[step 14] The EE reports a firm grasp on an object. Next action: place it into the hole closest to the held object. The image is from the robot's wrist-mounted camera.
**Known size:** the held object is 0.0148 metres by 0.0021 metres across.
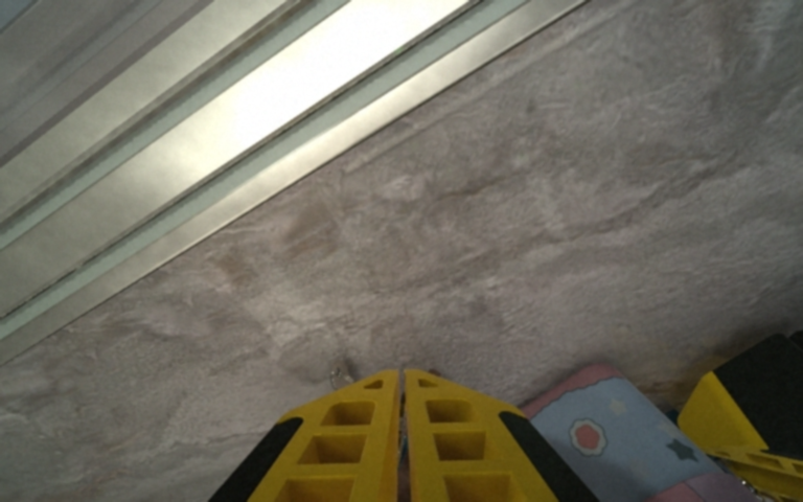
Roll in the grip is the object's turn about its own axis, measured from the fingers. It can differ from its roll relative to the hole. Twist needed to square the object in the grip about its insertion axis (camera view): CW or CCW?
CCW
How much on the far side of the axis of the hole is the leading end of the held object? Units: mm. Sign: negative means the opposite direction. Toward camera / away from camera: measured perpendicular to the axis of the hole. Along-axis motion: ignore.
-0.5
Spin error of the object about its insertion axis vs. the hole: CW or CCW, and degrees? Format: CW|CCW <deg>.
CCW 10
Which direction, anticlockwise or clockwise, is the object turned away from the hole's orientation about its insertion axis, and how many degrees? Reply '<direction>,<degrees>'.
anticlockwise,10
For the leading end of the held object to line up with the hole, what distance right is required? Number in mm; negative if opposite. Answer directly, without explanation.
-0.7
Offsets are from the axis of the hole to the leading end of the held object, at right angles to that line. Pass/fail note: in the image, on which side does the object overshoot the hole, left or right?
Right
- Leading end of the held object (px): (398, 456)
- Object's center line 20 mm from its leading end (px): (402, 418)
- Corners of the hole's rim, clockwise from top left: (400, 438), (409, 442), (391, 485), (381, 479)
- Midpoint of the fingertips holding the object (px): (401, 383)
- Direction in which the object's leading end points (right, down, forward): [-0.07, 0.94, 0.33]
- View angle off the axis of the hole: 31°
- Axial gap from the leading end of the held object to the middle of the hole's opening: 2.9 mm
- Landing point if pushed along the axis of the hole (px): (397, 461)
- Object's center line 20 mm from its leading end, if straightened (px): (402, 418)
